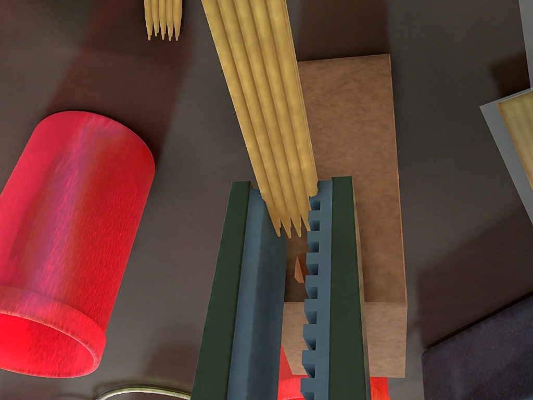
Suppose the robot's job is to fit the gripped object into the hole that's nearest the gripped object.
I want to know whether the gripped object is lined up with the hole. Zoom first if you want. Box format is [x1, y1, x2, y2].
[220, 70, 460, 310]
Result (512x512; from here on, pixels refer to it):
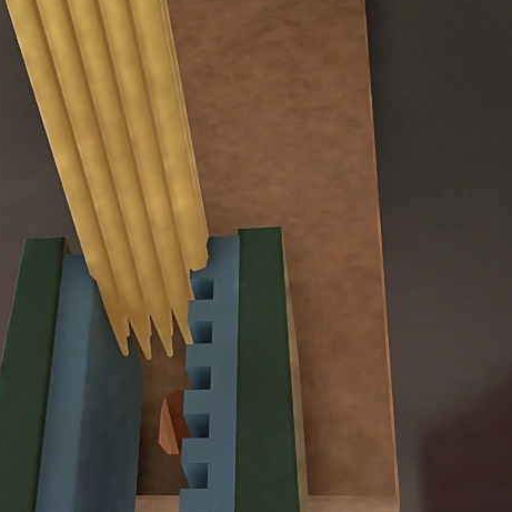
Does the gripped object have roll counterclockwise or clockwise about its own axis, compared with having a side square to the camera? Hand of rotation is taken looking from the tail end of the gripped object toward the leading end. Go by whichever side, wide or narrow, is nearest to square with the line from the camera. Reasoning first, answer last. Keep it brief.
Across its leading end, its midline runs from (125, 350) to (219, 346)
Square to the camera, that would run from (125, 359) to (218, 337)
So it's rolled about 14° clockwise
Final answer: clockwise
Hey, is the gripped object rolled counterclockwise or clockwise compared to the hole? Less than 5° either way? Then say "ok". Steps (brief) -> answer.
Across its leading end, its midline runs from (125, 350) to (219, 346)
Matched to the hole, that would run from (125, 350) to (219, 347)
So it's rolled about 1° counterclockwise
Final answer: ok
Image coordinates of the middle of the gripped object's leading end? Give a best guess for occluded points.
(171, 348)
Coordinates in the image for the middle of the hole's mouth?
(227, 421)
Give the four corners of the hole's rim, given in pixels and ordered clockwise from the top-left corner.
(162, 390), (295, 388), (296, 453), (157, 454)
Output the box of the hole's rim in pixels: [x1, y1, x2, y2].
[157, 388, 296, 454]
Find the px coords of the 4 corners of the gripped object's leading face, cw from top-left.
(126, 338), (219, 334), (219, 359), (124, 363)
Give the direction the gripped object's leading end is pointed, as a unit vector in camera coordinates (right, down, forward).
[0.19, 0.63, 0.76]
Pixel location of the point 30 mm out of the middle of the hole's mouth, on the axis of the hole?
(192, 222)
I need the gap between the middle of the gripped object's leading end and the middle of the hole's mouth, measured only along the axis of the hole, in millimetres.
13.9 mm
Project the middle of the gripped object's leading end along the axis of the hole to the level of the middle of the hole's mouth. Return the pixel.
(189, 429)
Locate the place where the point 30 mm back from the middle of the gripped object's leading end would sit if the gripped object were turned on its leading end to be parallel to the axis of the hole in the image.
(117, 106)
